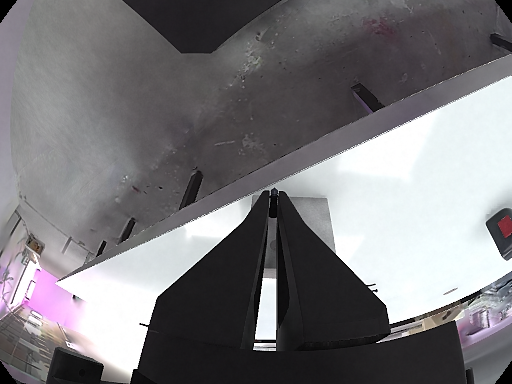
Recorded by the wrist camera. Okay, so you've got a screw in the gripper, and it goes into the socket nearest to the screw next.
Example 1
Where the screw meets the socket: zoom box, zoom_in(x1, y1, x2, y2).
zoom_in(230, 160, 330, 260)
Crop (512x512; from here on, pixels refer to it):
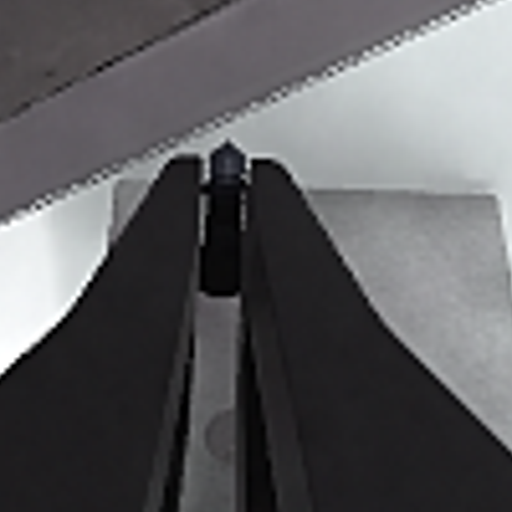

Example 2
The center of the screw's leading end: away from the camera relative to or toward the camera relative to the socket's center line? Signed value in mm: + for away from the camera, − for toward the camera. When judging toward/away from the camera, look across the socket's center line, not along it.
2.7

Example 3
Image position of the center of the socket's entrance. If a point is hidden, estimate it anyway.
(237, 437)

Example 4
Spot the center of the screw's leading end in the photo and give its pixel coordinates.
(219, 269)

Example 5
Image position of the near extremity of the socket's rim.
(234, 466)

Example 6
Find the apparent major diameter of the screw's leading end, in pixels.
71 px

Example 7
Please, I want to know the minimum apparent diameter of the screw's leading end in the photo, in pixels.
55 px

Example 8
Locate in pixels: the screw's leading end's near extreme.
(216, 298)

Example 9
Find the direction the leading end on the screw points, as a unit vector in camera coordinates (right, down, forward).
[0.02, 0.68, 0.74]

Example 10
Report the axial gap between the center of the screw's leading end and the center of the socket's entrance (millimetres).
29.1 mm

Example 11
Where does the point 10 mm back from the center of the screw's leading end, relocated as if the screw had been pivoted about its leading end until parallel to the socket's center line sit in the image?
(223, 204)

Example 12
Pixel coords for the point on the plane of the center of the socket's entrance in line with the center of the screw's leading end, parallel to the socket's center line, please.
(210, 415)

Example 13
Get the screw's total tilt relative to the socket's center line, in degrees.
1°
